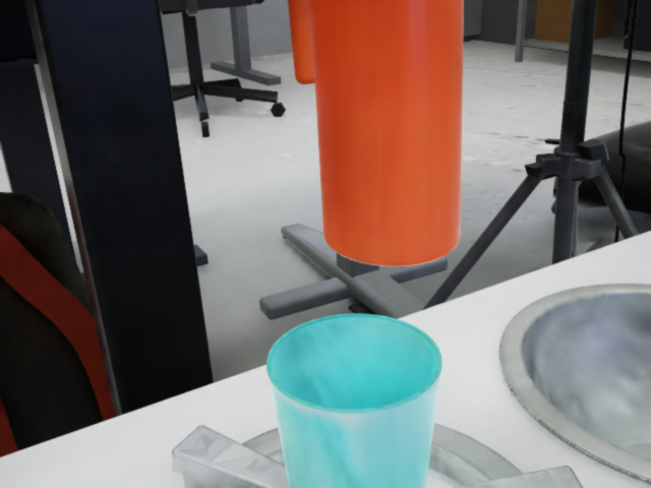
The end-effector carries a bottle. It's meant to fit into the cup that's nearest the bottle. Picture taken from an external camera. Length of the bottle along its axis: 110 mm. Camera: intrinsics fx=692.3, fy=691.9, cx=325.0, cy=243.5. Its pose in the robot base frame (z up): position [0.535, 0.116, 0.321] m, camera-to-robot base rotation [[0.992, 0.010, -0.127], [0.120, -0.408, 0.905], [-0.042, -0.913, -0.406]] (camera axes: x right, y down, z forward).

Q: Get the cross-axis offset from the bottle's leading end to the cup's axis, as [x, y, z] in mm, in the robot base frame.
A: [-10.3, -3.6, 0.0]
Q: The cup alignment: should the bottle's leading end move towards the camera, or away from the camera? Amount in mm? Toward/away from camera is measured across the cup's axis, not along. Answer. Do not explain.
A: Towards, 2.8 mm
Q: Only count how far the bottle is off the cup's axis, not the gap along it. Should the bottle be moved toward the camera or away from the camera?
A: toward the camera
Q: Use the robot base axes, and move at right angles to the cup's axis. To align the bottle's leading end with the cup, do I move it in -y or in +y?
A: -y
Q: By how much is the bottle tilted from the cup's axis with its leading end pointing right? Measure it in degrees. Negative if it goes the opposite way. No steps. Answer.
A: -1.3
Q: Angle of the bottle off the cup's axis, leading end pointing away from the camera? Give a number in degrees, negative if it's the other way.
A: 1.3
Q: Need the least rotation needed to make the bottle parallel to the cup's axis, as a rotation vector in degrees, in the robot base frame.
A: [-1, -1, 0]
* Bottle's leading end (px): (391, 238)
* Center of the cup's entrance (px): (353, 356)
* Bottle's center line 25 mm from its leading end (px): (393, 145)
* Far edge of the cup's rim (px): (355, 315)
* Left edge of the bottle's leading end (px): (324, 237)
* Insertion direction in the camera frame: [0.04, 0.91, 0.41]
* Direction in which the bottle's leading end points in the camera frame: [0.02, 0.90, 0.43]
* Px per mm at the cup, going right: 3.6
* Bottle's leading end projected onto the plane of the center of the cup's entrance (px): (391, 350)
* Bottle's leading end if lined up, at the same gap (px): (350, 243)
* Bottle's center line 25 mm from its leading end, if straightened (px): (390, 144)
